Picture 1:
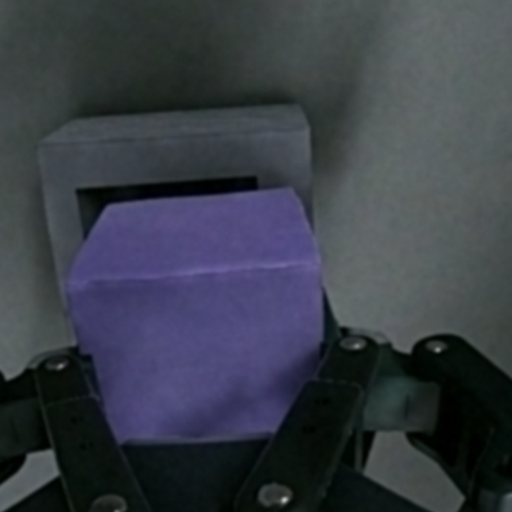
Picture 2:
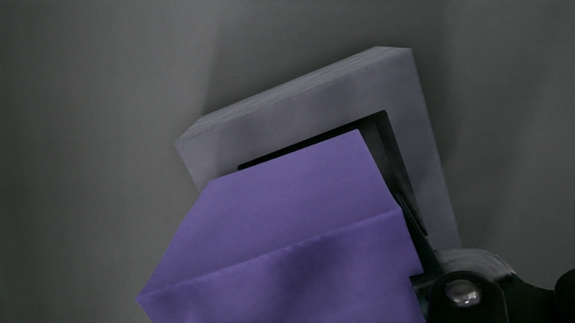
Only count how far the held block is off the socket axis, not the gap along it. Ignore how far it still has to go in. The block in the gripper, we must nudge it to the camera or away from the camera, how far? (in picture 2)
To the camera, 0.9 mm.
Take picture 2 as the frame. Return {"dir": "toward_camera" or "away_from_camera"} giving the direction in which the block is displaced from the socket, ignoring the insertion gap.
{"dir": "away_from_camera"}
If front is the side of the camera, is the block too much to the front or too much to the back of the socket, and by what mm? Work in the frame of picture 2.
Too much to the back, 0.9 mm.
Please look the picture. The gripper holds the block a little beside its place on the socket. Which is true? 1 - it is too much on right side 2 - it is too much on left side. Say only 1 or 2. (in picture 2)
2
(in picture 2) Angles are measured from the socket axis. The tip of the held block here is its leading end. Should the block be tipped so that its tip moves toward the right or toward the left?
Its tip should move toward the left.
